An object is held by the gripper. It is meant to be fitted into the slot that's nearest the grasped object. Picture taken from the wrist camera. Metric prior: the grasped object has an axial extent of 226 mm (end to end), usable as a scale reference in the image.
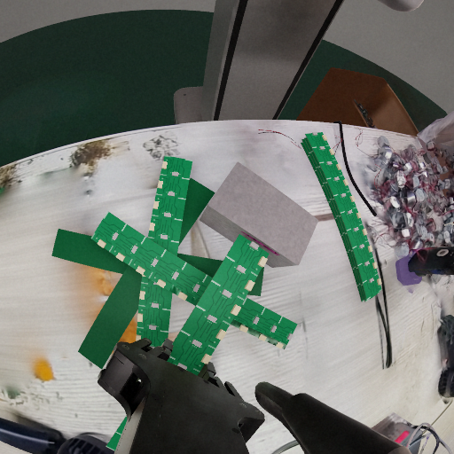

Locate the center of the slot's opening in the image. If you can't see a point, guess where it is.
(260, 243)
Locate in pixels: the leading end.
(254, 243)
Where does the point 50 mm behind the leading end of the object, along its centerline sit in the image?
(224, 296)
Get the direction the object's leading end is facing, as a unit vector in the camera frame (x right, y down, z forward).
[0.49, -0.80, 0.35]
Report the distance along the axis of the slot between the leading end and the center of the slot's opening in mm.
2.8 mm
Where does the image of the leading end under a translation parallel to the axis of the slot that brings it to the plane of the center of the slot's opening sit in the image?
(256, 240)
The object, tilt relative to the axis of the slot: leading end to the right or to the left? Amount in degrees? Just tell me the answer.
0°
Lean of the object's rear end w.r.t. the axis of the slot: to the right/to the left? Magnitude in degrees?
0°
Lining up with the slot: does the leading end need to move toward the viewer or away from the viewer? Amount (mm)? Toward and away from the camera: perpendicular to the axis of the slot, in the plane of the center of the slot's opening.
Can't tell exactly from this view: probably between 5.0 mm toward and 7.0 mm away. A closer look or another angle would help.
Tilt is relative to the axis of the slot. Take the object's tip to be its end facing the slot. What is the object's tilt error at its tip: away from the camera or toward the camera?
The tip is off by 3° away from the camera.
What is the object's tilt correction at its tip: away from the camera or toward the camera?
The tip needs 3° toward the camera.
